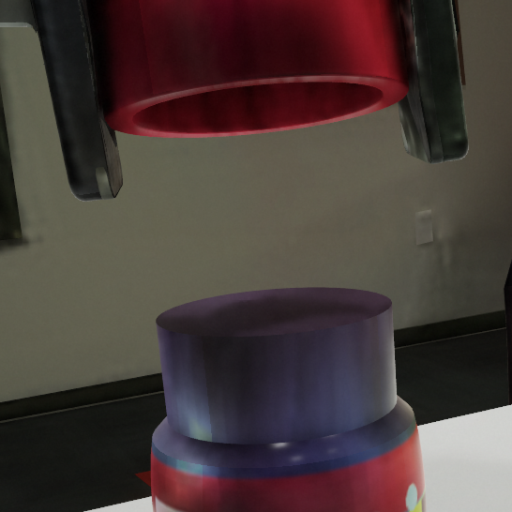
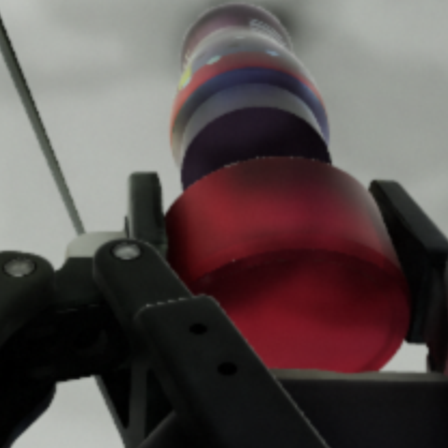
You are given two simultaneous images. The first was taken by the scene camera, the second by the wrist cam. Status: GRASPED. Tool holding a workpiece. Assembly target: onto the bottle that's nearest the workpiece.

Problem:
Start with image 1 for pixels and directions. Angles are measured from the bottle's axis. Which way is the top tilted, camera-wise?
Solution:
Away from the camera.

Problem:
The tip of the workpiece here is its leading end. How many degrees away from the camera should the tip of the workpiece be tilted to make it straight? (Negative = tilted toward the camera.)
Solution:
10°

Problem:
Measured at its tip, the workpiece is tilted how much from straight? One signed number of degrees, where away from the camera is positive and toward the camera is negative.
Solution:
-10°

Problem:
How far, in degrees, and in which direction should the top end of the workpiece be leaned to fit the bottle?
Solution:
3° to the right
